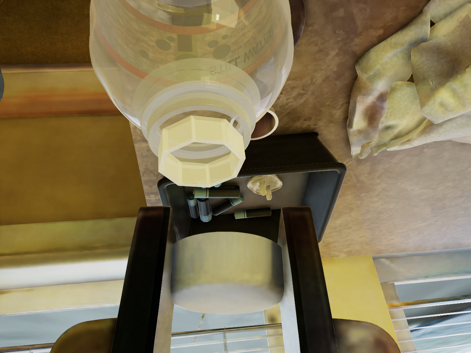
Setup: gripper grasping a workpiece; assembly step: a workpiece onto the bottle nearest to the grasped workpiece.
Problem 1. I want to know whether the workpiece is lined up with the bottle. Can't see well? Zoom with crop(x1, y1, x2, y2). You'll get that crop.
crop(70, 113, 310, 353)
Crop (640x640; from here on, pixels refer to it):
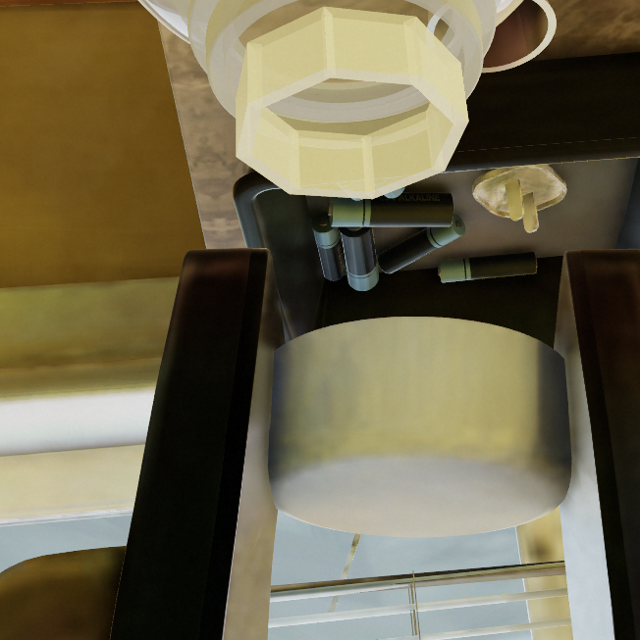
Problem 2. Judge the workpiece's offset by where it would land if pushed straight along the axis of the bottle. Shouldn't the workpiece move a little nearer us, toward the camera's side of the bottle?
Yes
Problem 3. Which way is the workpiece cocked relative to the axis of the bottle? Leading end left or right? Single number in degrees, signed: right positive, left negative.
+5
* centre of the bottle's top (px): (352, 139)
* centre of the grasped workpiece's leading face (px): (416, 380)
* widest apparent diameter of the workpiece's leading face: 312 px
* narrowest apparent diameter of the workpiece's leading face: 119 px
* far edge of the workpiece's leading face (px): (418, 433)
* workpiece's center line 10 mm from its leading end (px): (415, 489)
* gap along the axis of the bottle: 23.4 mm
